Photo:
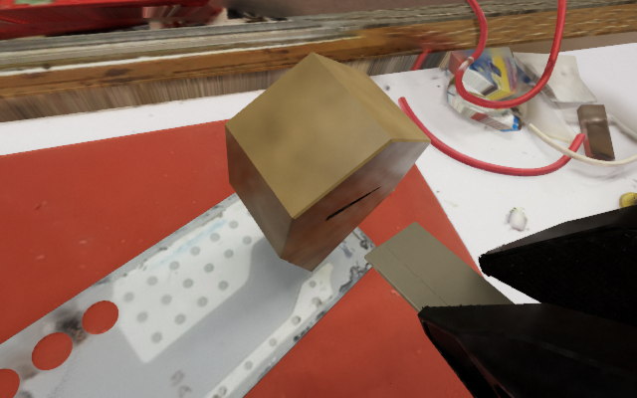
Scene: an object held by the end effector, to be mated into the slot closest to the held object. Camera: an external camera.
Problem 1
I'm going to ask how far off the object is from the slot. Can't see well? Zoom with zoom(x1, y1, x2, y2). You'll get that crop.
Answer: zoom(280, 130, 480, 330)
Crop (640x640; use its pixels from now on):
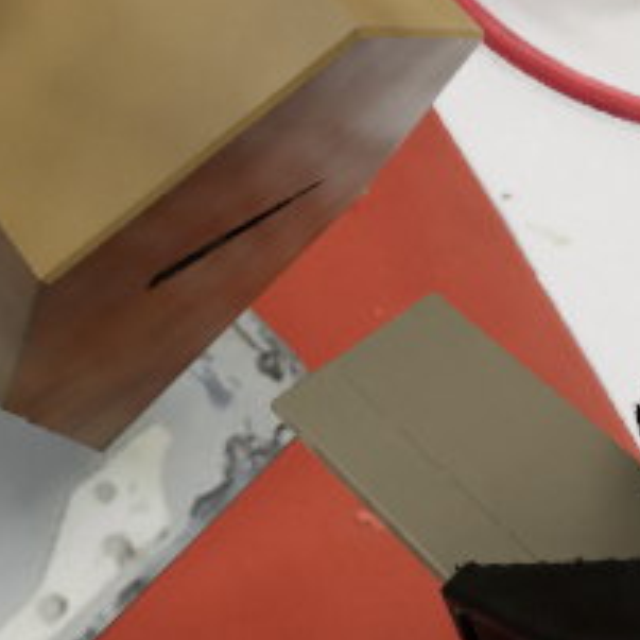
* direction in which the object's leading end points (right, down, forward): [-0.60, -0.60, 0.53]
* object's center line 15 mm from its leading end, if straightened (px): (478, 495)
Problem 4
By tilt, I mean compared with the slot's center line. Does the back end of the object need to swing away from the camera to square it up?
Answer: Yes
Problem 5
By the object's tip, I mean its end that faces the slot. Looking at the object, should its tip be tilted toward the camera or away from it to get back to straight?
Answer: toward
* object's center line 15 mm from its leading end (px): (498, 476)
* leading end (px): (355, 345)
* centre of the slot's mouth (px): (242, 228)
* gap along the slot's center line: 14 mm
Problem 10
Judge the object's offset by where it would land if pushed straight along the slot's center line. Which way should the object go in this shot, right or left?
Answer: It should go left.
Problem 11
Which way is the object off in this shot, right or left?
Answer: It's off to the right.
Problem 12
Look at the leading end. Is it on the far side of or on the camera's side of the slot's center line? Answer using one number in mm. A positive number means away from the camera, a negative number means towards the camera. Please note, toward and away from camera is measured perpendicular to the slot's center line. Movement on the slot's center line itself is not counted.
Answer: -1
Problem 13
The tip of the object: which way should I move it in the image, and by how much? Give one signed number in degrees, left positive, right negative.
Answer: -8°
